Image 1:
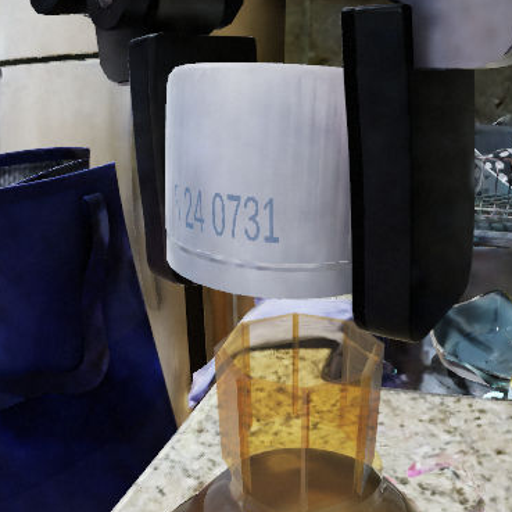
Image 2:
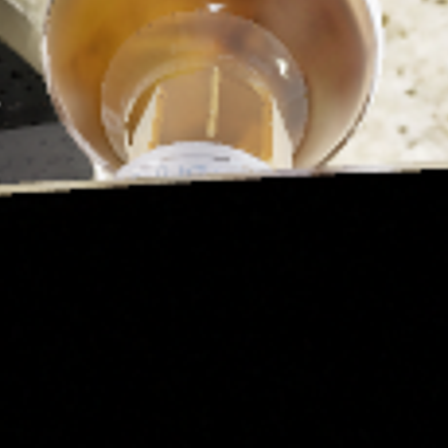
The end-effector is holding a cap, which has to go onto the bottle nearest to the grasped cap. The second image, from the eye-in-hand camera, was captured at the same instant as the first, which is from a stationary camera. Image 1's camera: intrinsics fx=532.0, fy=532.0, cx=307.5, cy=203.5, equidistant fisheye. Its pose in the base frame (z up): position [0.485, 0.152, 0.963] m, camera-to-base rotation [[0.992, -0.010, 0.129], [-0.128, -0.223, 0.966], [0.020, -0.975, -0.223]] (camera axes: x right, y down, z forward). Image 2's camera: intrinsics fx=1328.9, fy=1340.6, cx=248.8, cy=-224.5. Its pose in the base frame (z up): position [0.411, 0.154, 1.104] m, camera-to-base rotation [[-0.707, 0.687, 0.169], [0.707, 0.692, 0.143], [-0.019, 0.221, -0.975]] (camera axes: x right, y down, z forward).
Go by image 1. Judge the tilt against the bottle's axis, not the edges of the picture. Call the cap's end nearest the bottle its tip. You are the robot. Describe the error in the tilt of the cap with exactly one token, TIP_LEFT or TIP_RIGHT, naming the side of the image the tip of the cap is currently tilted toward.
TIP_LEFT

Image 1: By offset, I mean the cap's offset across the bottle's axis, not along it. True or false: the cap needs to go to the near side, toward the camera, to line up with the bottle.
False

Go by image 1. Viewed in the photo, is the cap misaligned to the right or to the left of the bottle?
Left

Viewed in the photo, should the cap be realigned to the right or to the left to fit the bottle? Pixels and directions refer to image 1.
Right
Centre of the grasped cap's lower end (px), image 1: (281, 257)
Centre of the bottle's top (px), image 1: (300, 346)
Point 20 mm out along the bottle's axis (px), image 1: (302, 218)
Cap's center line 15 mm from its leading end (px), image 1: (286, 145)
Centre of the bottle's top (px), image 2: (207, 211)
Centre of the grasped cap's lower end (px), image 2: (200, 242)
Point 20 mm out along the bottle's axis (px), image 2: (199, 291)
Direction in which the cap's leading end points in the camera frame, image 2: [0.03, -0.26, 0.97]
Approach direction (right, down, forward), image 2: [0.02, -0.22, 0.98]
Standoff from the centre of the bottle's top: 15.5 mm
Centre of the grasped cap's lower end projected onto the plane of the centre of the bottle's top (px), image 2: (206, 183)
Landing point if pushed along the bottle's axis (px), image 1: (281, 358)
